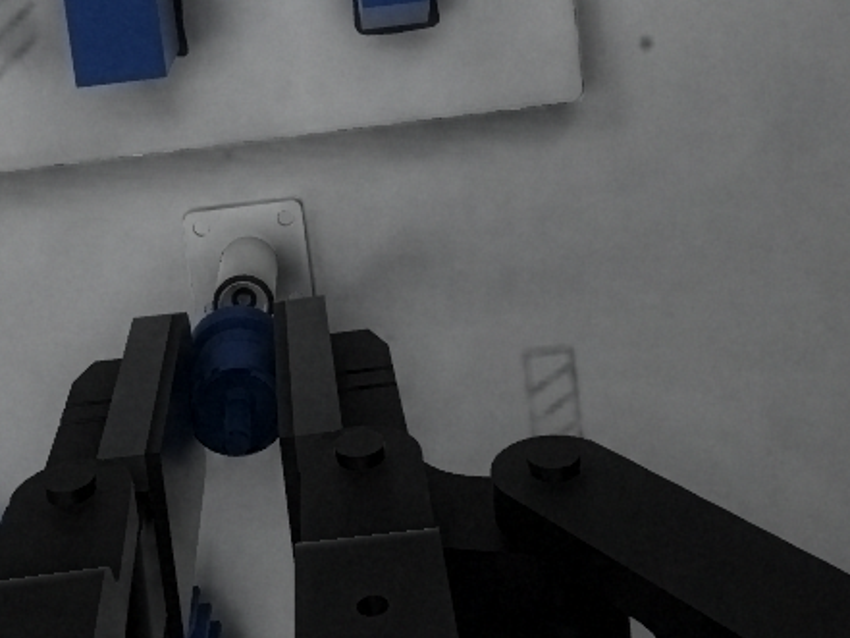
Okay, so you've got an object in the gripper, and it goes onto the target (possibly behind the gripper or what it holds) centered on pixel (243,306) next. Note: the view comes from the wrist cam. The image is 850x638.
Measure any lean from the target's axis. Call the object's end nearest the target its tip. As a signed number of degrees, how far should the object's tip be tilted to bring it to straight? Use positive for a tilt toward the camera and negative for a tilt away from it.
-5°

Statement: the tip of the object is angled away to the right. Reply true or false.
false

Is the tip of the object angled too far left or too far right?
Too far left

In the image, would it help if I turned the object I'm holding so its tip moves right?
Yes

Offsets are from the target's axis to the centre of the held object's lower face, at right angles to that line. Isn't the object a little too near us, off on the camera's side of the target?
No

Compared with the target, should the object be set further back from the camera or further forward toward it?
Further forward
